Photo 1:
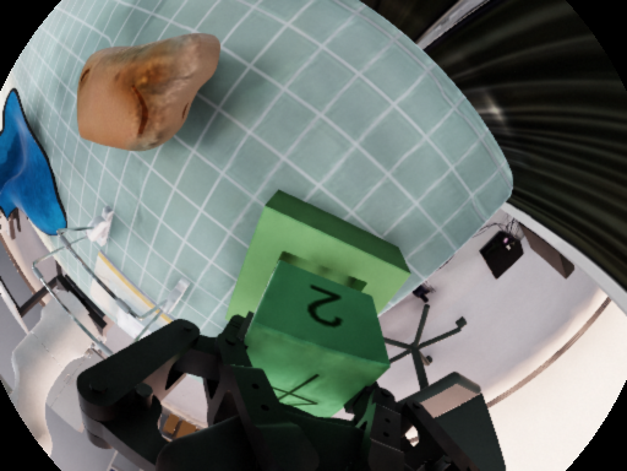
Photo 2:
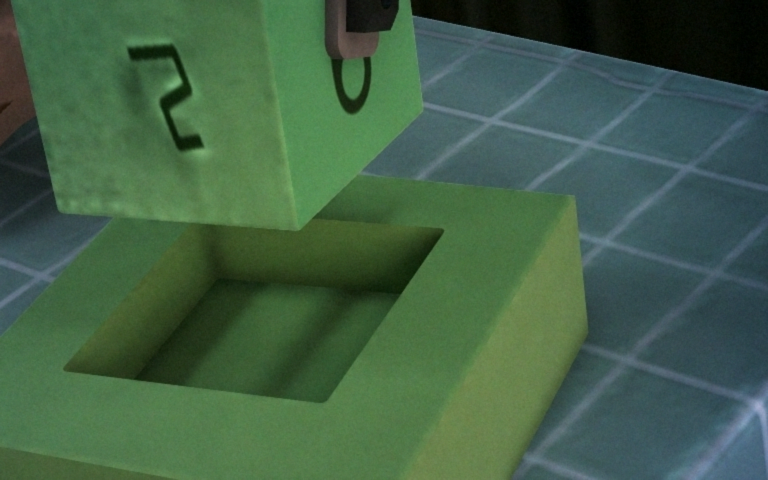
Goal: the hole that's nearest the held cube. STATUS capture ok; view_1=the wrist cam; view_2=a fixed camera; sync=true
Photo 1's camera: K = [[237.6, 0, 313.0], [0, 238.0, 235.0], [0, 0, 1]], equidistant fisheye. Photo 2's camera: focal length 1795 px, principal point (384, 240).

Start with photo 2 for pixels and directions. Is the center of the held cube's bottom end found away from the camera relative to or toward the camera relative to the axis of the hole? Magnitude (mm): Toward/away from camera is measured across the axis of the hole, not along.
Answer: Away, 12.9 mm

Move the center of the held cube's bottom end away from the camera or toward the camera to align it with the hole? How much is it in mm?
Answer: Toward, 12.9 mm

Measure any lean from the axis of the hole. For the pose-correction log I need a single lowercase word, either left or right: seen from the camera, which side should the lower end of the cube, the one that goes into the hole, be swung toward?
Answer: right

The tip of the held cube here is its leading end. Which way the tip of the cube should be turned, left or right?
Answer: It should be turned to the right.

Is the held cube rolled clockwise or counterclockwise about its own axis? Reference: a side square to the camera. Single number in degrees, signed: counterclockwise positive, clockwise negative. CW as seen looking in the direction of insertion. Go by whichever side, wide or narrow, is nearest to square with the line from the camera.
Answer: -33

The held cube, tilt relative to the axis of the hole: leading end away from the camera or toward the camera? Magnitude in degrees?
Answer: Toward, 6°

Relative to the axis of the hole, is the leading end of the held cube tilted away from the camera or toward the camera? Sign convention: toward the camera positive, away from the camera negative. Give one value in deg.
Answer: 6
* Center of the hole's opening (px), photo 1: (306, 300)
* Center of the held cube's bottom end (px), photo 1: (304, 315)
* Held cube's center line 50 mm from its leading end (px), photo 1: (297, 369)
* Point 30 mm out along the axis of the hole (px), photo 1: (302, 325)
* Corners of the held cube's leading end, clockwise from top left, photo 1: (282, 253), (372, 295), (322, 360), (246, 329)
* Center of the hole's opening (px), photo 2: (259, 297)
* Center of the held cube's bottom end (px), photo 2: (247, 161)
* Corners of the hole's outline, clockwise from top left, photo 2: (208, 203), (445, 229), (321, 411), (61, 369)
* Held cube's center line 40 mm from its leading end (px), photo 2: (221, 14)
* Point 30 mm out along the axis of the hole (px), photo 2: (238, 199)
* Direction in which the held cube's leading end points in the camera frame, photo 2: [0.12, 0.89, 0.44]
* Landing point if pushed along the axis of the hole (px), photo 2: (269, 268)
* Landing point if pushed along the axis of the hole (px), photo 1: (309, 288)
